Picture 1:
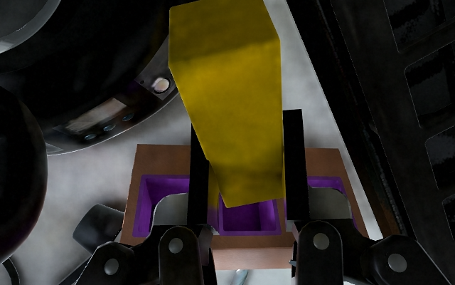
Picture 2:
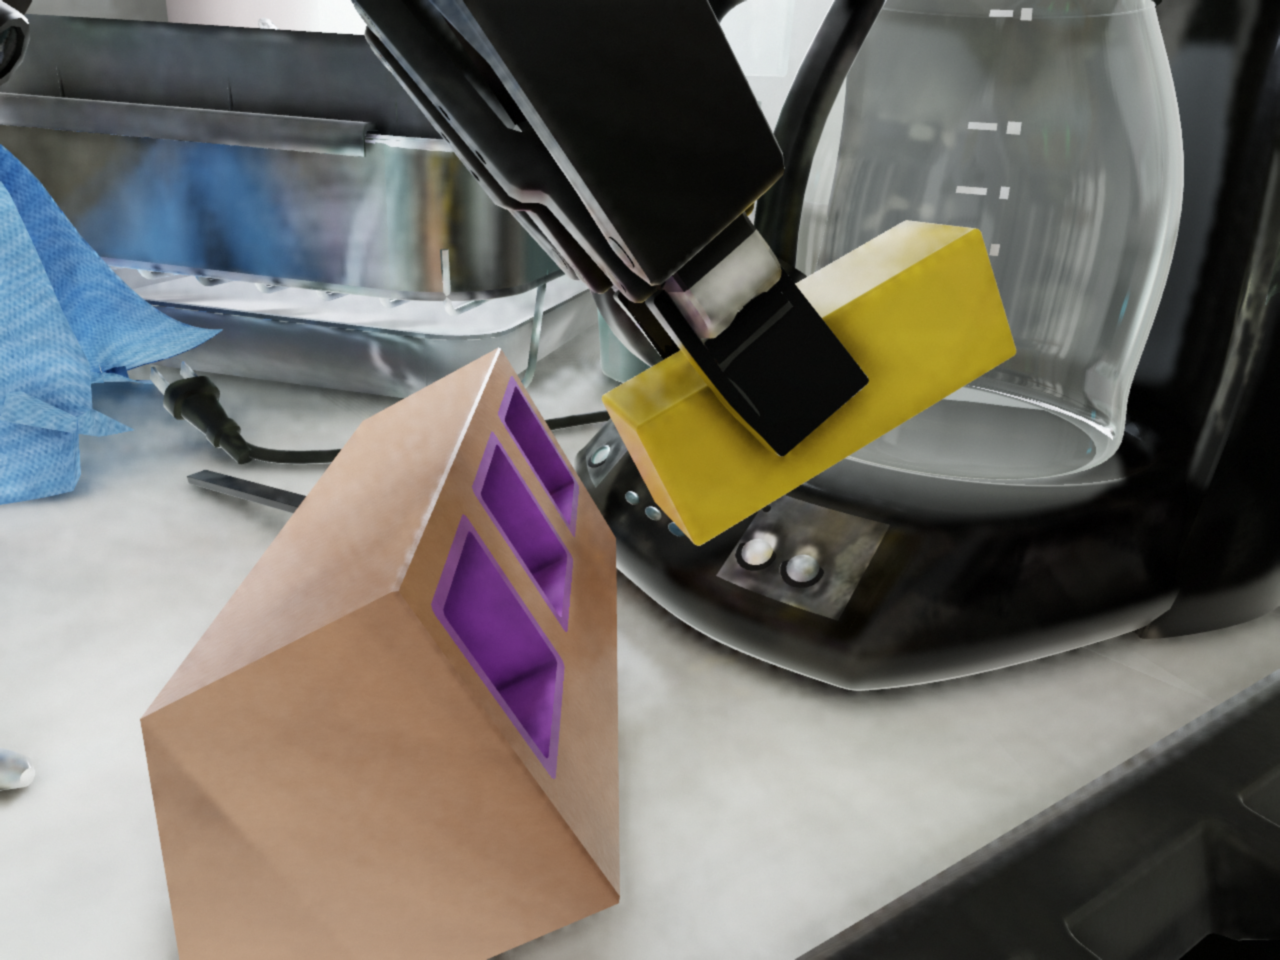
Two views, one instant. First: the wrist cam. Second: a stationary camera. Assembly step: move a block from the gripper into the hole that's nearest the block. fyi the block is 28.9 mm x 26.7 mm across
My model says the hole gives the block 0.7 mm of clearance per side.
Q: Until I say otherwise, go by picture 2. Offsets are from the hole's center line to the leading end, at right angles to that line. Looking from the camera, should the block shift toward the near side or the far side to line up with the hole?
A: Near side

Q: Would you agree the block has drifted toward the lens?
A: No

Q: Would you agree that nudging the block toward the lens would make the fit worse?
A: No

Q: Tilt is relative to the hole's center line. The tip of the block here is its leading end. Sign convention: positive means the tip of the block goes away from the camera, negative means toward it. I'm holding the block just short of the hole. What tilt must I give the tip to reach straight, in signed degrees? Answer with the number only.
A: 15

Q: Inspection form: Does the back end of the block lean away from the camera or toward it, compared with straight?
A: The back end leans 15° away from the camera.

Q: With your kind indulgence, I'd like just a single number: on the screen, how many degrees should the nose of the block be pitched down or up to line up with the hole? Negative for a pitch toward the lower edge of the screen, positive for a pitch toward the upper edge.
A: +4°
